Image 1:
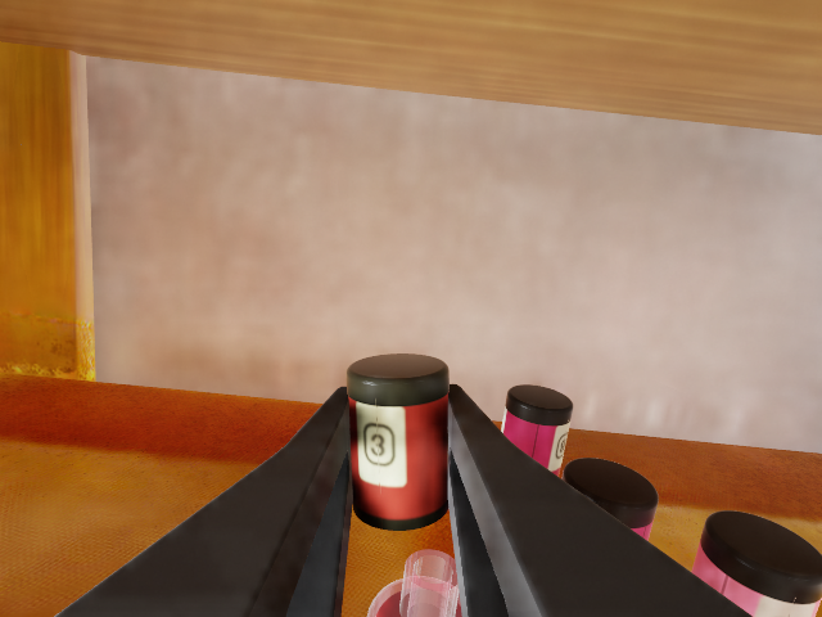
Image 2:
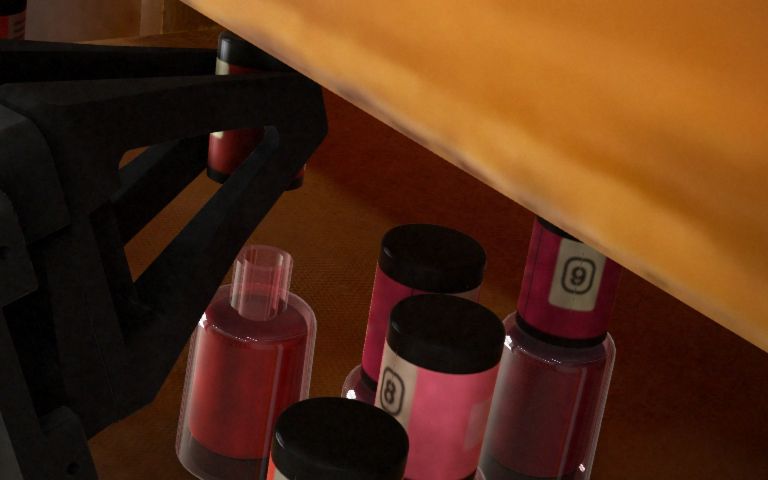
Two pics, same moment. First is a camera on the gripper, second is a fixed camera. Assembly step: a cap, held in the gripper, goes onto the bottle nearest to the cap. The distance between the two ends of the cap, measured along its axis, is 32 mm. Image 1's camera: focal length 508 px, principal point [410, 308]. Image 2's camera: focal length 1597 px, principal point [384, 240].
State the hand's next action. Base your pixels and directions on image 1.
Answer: Tilt the cap's back end 8° right and 4° toward the camera, pivoting on its leading end. Move the cap 9.2 mm right. Then push it straight on.
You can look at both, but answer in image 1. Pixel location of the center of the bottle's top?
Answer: [433, 569]
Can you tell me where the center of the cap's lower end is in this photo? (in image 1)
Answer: [401, 502]
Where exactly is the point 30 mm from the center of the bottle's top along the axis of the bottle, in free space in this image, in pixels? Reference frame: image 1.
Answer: [450, 450]
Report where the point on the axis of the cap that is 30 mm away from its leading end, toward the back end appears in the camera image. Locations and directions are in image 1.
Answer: [397, 373]
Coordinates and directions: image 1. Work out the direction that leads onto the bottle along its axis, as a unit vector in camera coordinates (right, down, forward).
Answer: [-0.11, 0.97, 0.23]
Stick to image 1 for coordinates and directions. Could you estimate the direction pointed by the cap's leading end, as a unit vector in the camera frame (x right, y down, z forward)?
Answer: [0.02, 0.99, 0.16]
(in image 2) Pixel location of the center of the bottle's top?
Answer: [264, 257]
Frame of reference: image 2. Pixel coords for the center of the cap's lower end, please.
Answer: [254, 178]
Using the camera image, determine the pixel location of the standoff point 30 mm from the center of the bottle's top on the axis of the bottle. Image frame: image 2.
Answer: [280, 133]
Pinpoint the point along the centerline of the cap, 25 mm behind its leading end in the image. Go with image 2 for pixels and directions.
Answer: [266, 67]
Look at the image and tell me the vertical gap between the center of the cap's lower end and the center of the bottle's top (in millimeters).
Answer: 15.3 mm
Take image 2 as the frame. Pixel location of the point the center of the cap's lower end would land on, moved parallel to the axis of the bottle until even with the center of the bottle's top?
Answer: [247, 239]
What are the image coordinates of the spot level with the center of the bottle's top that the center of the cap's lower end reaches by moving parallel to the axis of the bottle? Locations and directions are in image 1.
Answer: [393, 560]
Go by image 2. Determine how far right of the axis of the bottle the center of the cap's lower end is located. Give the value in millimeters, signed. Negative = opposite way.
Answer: -4.3
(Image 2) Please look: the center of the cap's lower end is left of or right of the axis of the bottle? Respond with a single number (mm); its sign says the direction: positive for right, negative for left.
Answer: -4.3
